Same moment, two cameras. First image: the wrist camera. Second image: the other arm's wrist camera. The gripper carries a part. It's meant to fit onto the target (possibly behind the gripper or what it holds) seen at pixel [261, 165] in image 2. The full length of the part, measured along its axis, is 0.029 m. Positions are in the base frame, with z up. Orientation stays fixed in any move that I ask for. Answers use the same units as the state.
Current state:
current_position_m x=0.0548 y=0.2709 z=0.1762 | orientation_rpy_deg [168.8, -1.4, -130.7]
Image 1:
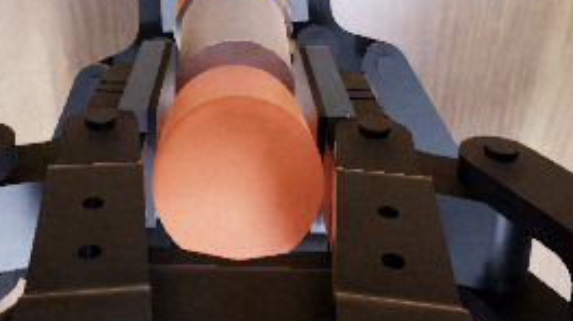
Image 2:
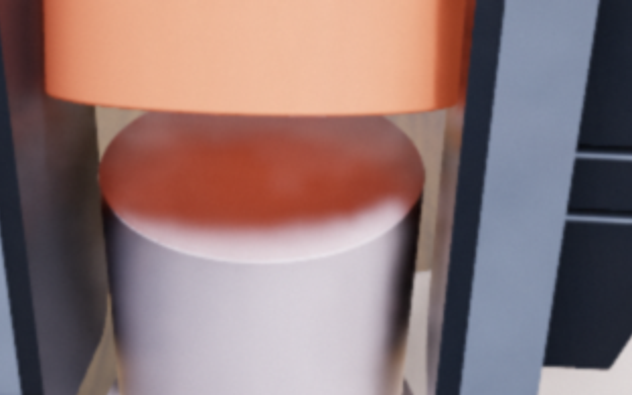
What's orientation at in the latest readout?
[168.8, -1.4, -130.7]
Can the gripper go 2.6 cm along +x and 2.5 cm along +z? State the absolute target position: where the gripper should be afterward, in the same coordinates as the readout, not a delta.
x=0.0808 y=0.2709 z=0.2012
